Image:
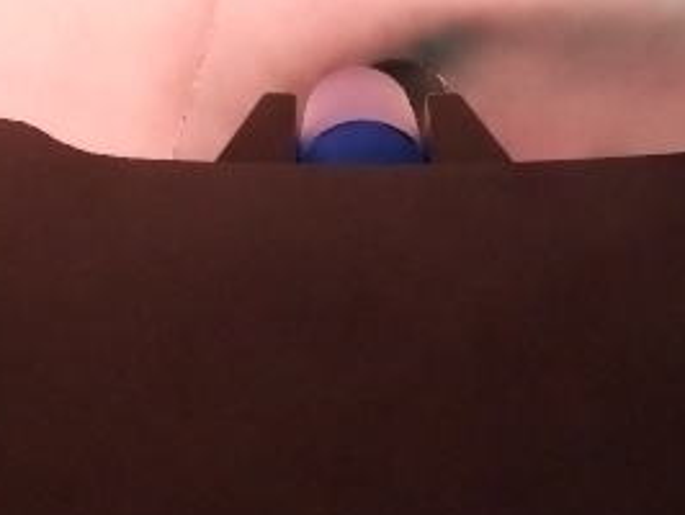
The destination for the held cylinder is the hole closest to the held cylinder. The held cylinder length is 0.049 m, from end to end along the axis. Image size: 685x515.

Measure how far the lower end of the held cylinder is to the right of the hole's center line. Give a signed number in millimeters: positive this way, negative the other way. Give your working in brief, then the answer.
Leading end at (358, 117), hole at (397, 114)
Gap along the axis ≈ 1.5 mm
Pushed straight in, it lands at (358, 116)
Its miss has a component of 39.0 px left
Scale that way ≈ 6.67 px/mm
Offset = 39.0 / 6.67 = 5.8 mm
Answer: -5.8
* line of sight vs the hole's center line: 9 deg
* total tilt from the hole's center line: 1 deg
